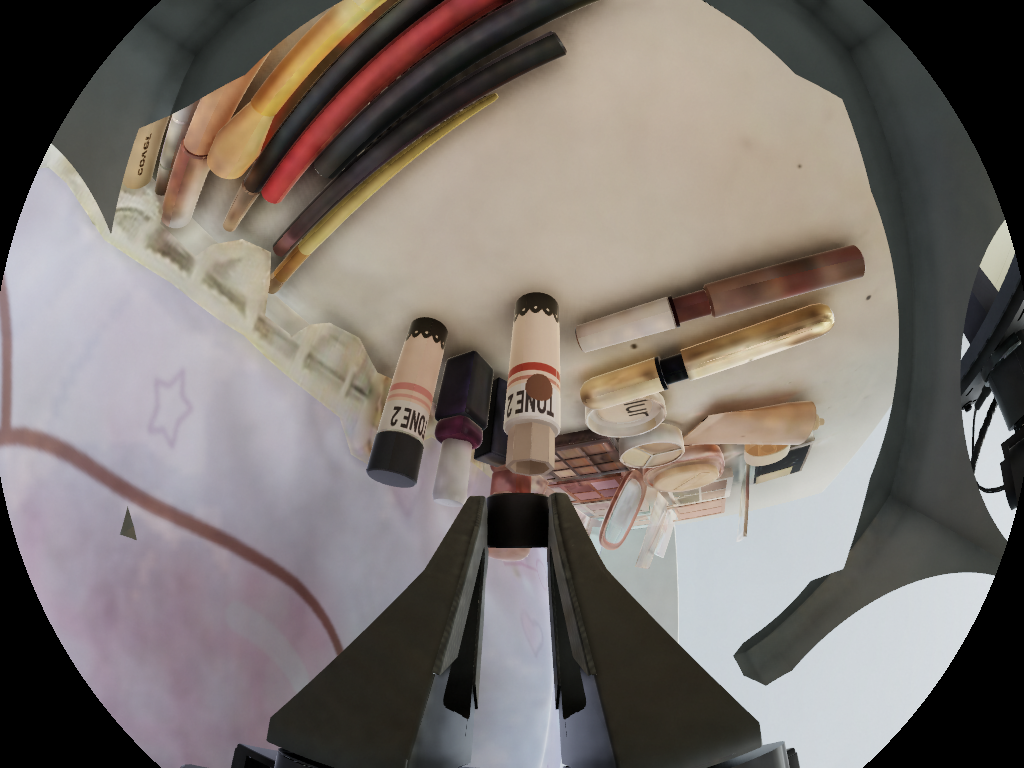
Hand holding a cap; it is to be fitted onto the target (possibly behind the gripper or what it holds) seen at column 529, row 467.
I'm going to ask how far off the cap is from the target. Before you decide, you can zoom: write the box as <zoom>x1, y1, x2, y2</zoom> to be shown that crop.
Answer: <zoom>450, 430, 610, 590</zoom>
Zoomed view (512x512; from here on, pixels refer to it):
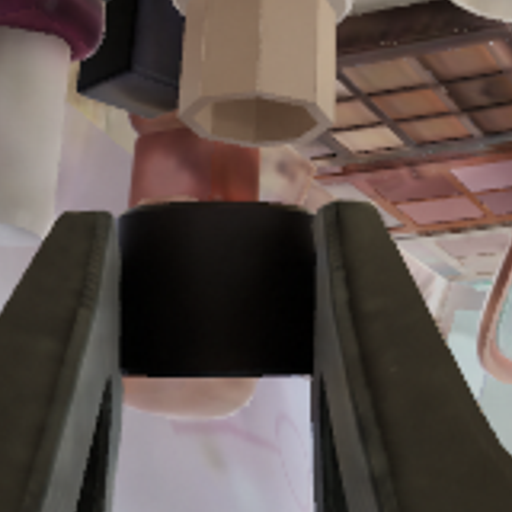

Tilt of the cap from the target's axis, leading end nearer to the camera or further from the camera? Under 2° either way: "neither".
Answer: nearer
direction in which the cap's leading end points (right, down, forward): [0.00, -0.90, 0.43]

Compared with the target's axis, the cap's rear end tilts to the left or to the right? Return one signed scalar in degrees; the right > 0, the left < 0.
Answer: 4

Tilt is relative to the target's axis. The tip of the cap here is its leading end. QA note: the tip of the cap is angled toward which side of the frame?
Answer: Left
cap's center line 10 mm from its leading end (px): [217, 315]
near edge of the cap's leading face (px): [218, 199]

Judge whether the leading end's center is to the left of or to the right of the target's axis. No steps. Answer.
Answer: left

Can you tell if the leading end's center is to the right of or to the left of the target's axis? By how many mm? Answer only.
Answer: 3.2 mm left

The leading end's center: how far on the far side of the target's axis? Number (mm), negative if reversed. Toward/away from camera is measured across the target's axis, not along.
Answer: 2.7

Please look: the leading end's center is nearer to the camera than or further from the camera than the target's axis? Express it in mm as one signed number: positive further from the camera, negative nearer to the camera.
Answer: 2.7
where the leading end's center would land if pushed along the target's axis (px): [223, 129]
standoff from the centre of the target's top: 9.0 mm
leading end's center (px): [217, 214]
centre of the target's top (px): [255, 121]
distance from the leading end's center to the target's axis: 4.1 mm
